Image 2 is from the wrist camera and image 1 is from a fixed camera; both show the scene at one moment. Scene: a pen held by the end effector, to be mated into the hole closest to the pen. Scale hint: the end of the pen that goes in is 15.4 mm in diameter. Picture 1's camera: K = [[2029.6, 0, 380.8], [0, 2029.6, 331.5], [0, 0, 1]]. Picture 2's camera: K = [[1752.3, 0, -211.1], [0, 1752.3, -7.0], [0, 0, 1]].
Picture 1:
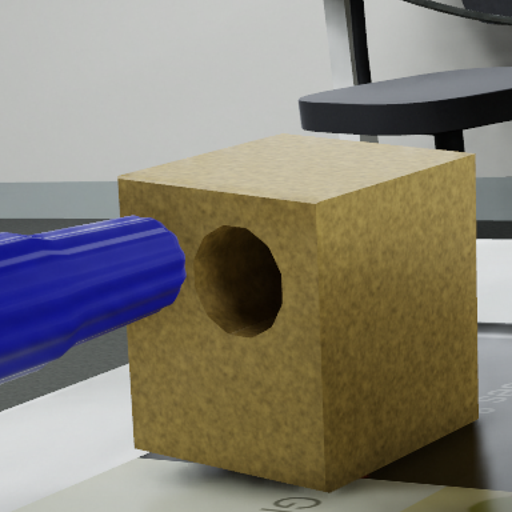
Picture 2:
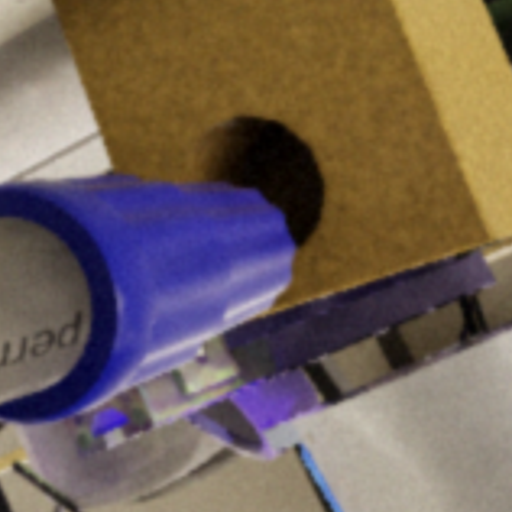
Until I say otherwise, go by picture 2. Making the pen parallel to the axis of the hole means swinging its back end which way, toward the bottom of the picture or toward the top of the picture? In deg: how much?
up, 1°
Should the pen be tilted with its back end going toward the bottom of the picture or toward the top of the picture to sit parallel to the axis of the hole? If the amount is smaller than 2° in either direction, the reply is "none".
none
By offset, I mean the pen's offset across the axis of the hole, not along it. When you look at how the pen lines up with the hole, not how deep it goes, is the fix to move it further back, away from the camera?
Yes
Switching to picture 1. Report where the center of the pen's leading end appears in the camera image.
[154, 261]
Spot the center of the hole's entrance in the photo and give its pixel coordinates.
[237, 281]
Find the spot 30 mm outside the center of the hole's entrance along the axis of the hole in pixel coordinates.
[95, 330]
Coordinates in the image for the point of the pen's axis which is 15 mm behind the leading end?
[79, 283]
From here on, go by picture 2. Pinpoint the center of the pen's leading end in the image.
[236, 248]
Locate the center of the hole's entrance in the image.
[250, 190]
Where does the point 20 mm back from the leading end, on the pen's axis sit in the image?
[159, 267]
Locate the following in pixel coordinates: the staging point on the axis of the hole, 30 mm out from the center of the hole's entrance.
[142, 206]
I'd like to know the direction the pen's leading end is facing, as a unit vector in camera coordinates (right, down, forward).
[0.57, 0.03, 0.82]
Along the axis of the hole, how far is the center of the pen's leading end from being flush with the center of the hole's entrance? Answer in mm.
15.5 mm
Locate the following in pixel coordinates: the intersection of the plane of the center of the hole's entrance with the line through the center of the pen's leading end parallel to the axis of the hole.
[286, 237]
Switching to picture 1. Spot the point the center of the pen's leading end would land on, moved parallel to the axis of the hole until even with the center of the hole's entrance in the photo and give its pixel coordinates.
[225, 239]
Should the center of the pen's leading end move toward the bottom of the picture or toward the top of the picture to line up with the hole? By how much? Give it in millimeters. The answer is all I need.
down, 6.5 mm
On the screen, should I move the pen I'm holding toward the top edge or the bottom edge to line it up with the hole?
bottom
